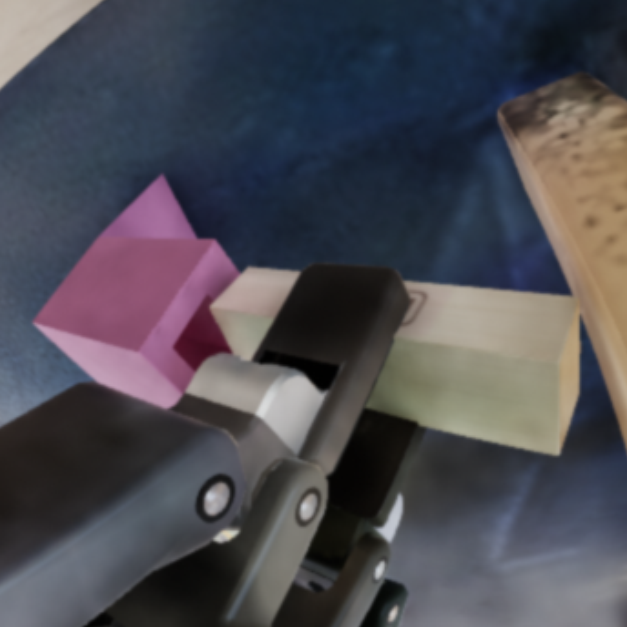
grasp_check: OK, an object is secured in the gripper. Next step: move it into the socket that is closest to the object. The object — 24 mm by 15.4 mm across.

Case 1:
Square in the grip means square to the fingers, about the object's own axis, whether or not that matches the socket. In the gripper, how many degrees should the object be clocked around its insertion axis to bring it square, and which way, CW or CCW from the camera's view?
12° CCW

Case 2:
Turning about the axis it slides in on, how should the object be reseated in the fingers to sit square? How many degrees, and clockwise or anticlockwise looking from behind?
12 degrees anticlockwise

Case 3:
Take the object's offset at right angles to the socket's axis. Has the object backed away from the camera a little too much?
Yes

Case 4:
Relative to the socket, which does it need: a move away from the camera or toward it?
toward

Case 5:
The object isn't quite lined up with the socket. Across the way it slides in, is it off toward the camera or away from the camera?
away

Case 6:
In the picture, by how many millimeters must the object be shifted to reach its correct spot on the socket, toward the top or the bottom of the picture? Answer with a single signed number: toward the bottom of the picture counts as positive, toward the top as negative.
+7.5 mm

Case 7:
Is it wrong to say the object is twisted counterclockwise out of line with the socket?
Yes
